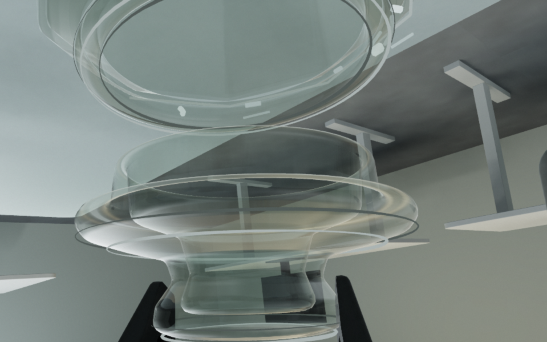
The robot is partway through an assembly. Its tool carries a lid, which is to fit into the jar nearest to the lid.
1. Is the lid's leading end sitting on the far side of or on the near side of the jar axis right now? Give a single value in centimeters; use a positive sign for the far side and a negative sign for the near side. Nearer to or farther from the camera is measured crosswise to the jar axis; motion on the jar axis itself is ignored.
0.2

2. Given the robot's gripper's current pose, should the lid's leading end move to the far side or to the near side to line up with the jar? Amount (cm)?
Near side, 0.2 cm

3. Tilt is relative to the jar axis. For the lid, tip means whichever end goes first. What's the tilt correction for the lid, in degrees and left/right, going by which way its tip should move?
4° left

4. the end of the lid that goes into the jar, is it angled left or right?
right
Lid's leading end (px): (243, 170)
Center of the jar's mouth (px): (235, 76)
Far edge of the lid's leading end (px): (246, 196)
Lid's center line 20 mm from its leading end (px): (246, 235)
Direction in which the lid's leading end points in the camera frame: [-0.03, -0.99, 0.14]
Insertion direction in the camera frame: [-0.10, -0.98, 0.15]

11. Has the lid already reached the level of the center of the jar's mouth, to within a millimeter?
No
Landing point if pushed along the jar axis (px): (234, 80)
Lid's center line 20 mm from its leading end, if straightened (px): (250, 234)
